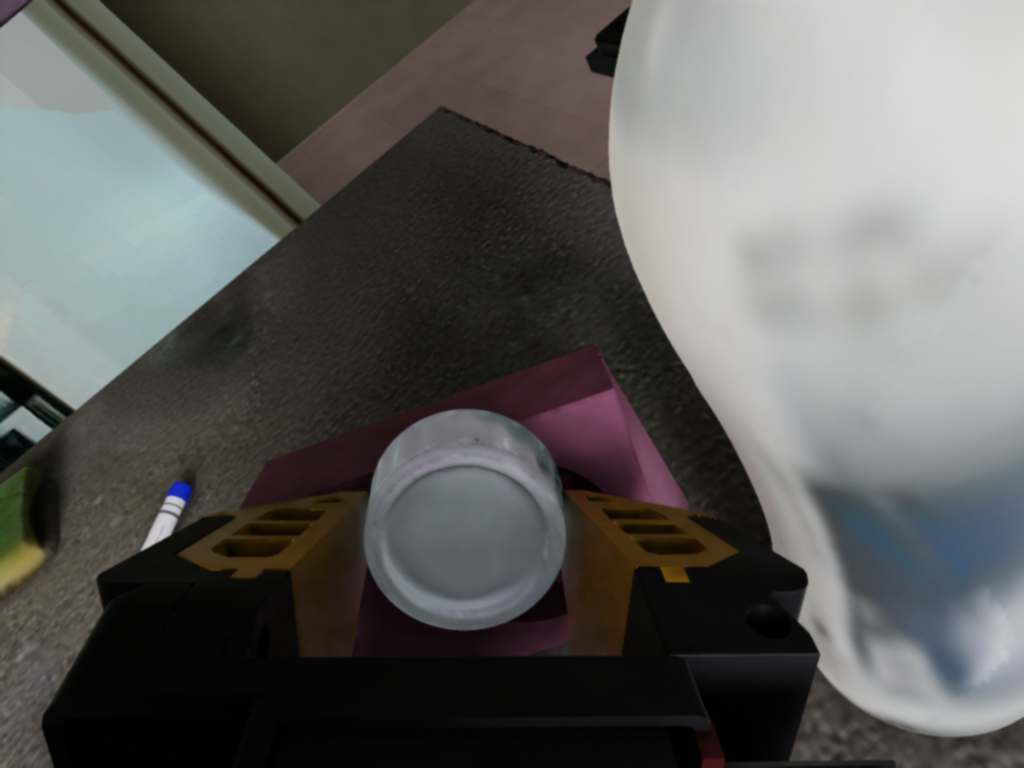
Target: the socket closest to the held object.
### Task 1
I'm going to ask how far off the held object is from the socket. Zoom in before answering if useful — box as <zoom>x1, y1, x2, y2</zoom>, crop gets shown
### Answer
<zoom>190, 138, 820, 768</zoom>
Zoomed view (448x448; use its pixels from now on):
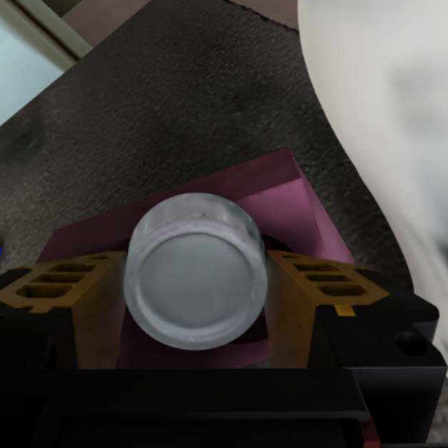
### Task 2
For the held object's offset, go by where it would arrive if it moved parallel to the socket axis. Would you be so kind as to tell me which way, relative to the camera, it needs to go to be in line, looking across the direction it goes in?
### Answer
Away from the camera
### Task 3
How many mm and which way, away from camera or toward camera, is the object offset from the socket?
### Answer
19.5 mm toward the camera.
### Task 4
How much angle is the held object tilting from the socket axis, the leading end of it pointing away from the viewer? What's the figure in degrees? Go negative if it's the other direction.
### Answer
+8
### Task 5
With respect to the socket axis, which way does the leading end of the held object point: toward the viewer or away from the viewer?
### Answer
away
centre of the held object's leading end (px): (197, 256)
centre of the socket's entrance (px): (239, 290)
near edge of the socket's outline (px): (238, 231)
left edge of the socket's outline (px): (171, 293)
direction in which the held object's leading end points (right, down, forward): [-0.05, -0.25, 0.97]
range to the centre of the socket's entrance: 18.8 cm
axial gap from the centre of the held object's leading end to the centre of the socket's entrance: 6.8 mm
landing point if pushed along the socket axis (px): (197, 246)
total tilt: 8 degrees
